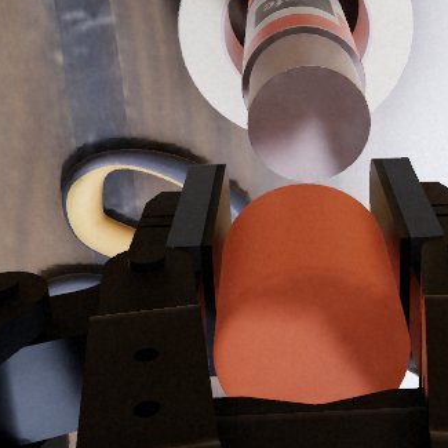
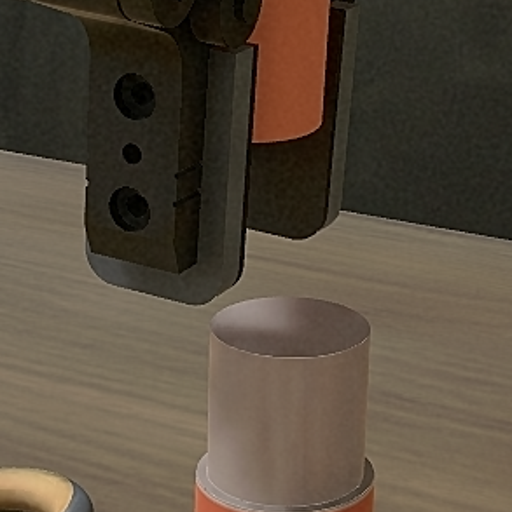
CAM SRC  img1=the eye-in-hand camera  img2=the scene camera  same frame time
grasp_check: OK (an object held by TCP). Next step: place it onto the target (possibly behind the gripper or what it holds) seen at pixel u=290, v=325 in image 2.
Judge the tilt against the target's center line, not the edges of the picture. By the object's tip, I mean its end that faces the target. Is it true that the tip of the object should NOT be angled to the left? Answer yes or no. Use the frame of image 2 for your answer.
yes

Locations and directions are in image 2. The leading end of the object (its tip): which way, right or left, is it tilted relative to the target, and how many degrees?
Left, 1.9°

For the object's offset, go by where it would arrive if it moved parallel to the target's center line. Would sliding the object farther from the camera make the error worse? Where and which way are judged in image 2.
Yes

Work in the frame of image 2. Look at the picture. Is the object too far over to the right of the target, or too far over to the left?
left
